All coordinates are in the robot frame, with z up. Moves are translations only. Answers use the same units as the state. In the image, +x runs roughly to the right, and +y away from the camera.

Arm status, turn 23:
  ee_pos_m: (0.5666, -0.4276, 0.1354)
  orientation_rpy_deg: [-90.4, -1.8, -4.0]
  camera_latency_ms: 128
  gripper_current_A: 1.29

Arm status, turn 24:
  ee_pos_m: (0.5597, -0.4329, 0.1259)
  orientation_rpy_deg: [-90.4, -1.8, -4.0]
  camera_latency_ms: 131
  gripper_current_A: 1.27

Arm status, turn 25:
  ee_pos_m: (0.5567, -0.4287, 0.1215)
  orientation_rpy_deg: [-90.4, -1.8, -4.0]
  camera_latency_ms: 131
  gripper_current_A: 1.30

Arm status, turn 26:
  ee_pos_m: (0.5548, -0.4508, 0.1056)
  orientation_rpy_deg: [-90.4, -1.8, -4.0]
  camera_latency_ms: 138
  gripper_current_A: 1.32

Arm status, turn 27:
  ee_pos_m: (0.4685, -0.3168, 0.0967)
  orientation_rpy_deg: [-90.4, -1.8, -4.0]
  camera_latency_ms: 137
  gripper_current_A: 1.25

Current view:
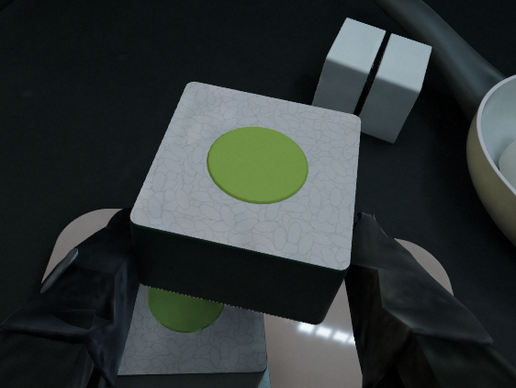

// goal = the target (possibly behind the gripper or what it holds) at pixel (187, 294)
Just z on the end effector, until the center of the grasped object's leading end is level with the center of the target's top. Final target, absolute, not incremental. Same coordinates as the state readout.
(0.4685, -0.3168, 0.0732)

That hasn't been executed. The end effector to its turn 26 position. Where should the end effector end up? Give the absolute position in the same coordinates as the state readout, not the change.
(0.5548, -0.4508, 0.1056)
